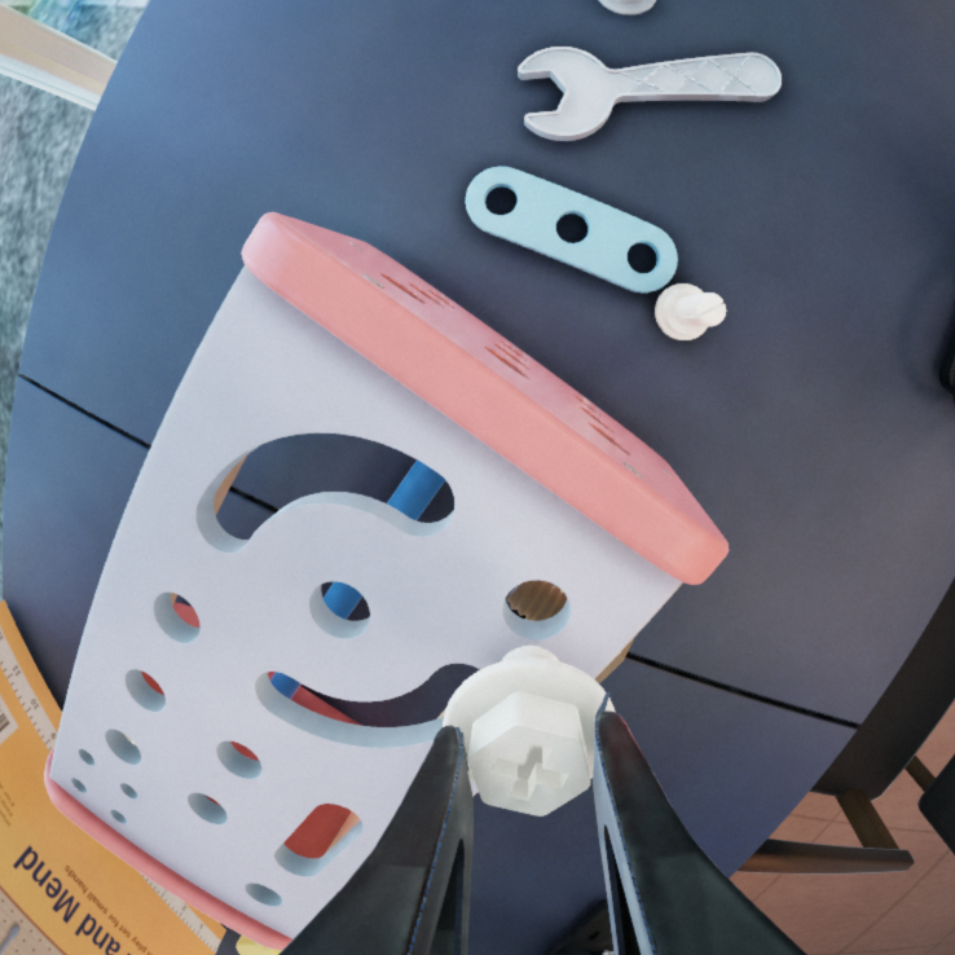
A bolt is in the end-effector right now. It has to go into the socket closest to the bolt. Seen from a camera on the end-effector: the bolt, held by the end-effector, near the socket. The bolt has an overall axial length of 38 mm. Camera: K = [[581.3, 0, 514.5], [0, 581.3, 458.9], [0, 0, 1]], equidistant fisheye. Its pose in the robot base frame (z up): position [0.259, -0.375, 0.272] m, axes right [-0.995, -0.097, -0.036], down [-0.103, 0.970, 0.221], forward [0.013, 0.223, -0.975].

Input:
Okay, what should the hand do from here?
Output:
Swing the bolt's back end 3° away from the viewer, pivoting on its leading end. Shift the bolt 1.6 mm to the right and 12.0 mm toward the viewer. Then push it straight in.
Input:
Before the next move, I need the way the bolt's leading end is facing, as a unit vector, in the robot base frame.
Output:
[0.01, 0.06, -1.00]
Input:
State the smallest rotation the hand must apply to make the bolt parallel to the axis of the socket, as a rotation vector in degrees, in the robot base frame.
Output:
[-3, 0, 0]
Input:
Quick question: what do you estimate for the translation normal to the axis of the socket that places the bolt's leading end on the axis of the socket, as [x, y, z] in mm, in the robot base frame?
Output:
[-0.4, -12.1, 0.0]
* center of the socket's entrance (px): (536, 610)
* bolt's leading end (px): (528, 667)
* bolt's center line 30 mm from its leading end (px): (527, 747)
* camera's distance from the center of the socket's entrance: 13.4 cm
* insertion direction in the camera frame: [0.04, -0.22, 0.97]
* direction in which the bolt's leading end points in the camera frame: [0.02, -0.17, 0.99]
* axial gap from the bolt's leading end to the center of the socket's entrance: 5.6 mm
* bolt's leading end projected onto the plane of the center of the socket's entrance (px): (528, 654)
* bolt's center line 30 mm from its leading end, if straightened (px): (525, 753)
